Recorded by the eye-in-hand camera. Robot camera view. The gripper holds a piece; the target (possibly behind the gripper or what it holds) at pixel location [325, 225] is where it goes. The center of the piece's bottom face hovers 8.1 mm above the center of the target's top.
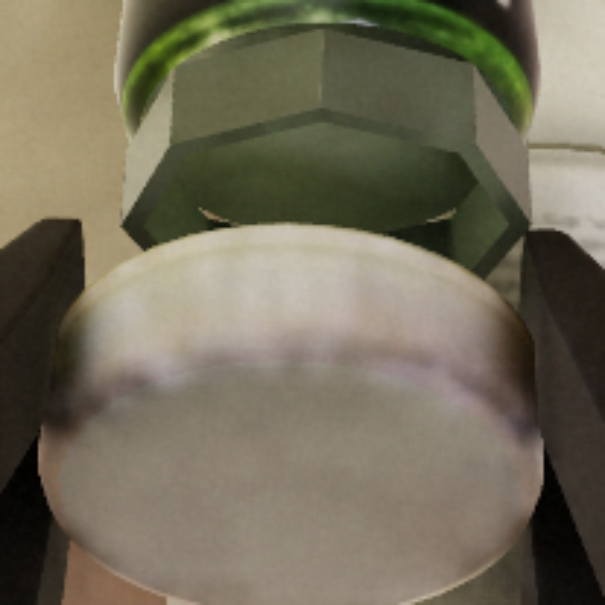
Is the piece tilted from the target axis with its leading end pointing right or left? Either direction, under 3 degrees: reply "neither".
neither
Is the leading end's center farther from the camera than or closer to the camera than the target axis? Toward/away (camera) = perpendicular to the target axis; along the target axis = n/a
farther
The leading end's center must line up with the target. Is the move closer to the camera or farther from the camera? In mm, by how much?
closer, 5.7 mm
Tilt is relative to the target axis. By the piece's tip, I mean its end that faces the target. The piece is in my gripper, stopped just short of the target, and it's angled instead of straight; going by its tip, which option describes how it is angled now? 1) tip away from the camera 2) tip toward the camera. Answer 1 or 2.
1
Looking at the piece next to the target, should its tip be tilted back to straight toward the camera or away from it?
Its tip should be tilted back toward the camera.
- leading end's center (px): (294, 375)
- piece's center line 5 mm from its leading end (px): (292, 440)
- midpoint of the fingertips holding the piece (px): (302, 300)
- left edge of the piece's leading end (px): (48, 369)
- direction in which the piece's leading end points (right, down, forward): [0.01, -0.68, 0.73]
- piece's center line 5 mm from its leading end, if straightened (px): (293, 445)
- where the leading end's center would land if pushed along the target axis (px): (297, 269)
